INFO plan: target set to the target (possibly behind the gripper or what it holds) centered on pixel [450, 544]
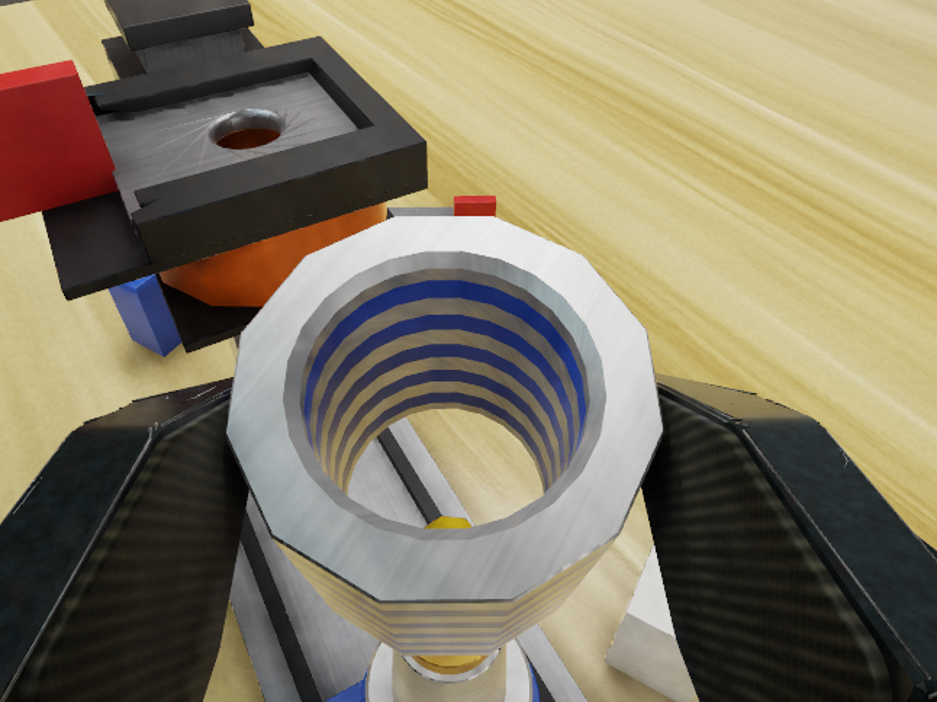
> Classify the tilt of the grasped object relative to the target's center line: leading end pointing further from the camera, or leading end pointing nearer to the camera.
further
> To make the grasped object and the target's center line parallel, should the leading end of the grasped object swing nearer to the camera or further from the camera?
nearer
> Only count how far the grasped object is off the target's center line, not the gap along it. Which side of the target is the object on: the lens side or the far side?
the lens side
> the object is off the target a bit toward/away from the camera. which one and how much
toward, 1.9 mm
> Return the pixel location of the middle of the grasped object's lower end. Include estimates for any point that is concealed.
(445, 501)
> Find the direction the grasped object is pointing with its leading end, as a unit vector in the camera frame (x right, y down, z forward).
[-0.01, 0.51, 0.86]
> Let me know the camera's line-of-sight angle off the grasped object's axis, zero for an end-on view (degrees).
17
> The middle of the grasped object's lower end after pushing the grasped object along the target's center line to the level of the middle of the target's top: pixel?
(445, 553)
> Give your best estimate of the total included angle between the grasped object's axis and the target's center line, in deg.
13
